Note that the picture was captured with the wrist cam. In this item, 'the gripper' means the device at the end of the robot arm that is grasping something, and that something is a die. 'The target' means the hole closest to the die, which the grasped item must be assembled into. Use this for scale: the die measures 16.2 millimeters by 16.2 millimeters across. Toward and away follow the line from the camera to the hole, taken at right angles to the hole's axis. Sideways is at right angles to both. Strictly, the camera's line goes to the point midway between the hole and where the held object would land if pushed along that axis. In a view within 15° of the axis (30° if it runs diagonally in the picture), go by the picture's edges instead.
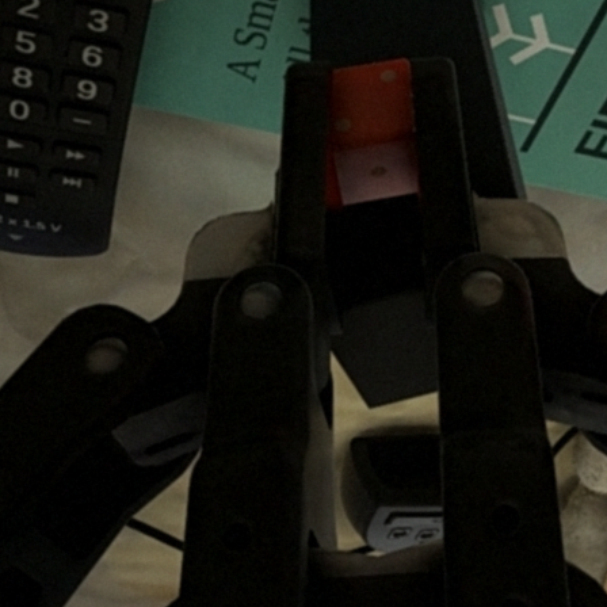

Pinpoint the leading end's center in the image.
(375, 163)
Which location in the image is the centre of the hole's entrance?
(396, 204)
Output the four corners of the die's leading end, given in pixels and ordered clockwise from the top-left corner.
(321, 136), (413, 120), (430, 193), (334, 210)
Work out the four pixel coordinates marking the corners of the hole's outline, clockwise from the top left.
(344, 181), (441, 153), (453, 229), (347, 258)
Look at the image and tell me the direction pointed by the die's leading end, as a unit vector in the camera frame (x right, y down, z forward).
[0.01, 0.58, 0.81]
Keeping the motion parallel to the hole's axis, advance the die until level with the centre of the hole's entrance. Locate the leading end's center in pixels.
(394, 204)
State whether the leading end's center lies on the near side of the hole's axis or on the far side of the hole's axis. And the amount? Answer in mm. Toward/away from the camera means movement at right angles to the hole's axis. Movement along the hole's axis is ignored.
Far side, 0.2 mm
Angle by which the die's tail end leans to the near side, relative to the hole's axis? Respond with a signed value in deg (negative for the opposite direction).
12.5
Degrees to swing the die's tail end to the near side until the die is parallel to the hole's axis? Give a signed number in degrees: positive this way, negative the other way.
-12.5
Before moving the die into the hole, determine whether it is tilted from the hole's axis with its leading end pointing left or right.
Left
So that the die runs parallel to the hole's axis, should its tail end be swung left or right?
Left
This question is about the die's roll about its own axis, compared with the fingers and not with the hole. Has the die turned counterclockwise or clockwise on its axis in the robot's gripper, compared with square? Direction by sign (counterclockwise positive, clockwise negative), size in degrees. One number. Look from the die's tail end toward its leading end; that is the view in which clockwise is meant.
8.2
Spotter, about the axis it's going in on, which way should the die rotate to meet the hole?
Clockwise
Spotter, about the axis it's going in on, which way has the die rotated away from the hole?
Counterclockwise
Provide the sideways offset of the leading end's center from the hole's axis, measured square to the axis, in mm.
0.3 mm
